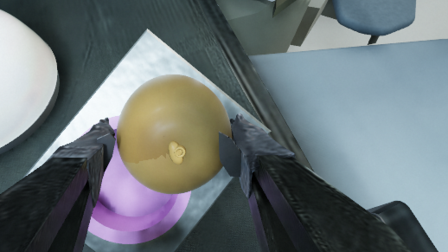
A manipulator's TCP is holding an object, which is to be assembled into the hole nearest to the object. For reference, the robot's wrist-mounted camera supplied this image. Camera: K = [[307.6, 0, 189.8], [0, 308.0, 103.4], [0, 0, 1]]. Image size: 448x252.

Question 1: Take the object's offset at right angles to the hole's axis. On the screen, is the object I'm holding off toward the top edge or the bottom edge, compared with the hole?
top
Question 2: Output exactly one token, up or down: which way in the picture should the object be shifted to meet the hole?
down
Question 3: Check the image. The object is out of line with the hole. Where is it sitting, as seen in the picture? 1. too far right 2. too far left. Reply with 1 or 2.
1
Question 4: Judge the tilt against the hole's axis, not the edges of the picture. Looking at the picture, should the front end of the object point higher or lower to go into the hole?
lower
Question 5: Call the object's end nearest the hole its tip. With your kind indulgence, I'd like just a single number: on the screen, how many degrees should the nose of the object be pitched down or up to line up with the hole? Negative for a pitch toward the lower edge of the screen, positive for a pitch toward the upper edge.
-12°
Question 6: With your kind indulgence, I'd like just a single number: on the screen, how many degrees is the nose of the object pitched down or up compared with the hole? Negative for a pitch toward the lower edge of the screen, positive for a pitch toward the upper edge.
+12°
